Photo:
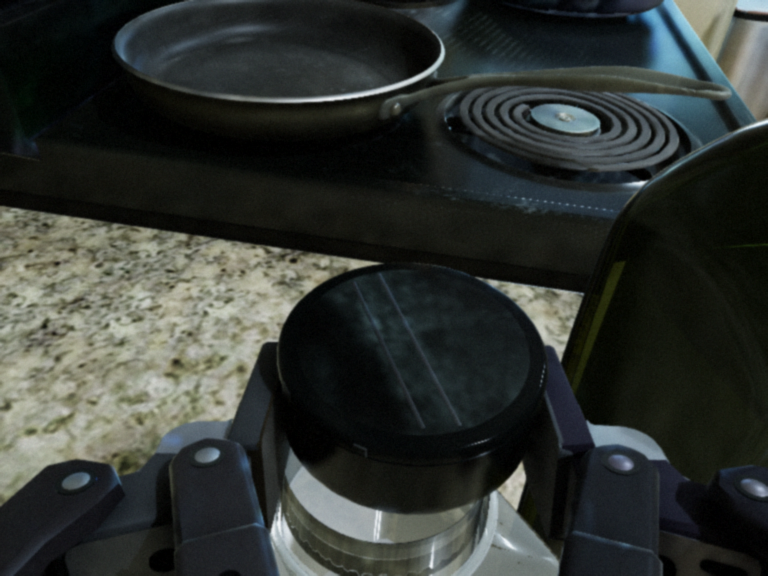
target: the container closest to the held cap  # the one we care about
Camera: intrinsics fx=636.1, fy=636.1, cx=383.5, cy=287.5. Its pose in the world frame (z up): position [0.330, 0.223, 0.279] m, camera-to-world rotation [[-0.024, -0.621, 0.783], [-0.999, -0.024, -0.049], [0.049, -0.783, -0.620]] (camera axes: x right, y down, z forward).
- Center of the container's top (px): [385, 447]
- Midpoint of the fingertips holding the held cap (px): [406, 373]
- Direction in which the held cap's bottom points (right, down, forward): [-0.05, 0.77, 0.64]
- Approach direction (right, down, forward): [-0.05, 0.78, 0.62]
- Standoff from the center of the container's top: 8.9 mm
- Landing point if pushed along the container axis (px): [403, 430]
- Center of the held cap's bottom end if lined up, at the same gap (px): [387, 421]

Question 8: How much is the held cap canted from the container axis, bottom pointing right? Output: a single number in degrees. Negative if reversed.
0

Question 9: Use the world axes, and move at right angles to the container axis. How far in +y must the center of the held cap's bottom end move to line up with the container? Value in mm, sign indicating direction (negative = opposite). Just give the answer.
4.3

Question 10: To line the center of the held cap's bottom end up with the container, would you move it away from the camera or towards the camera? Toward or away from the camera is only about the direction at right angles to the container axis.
Towards

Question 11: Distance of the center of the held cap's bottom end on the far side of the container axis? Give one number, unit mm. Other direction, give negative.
5.4

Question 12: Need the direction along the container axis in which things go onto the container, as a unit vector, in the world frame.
[0.00, 0.00, -1.00]

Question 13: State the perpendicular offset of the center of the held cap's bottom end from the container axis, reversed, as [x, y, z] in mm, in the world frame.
[-5.0, 4.3, 0.0]

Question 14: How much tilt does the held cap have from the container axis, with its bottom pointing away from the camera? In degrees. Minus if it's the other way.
1

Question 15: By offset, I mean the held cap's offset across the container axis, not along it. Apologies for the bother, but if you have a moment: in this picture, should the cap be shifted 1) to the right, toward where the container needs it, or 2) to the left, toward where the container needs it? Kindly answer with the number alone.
2

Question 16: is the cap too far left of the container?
no

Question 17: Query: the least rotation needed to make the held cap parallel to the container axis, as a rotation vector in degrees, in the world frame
[0, 1, 0]
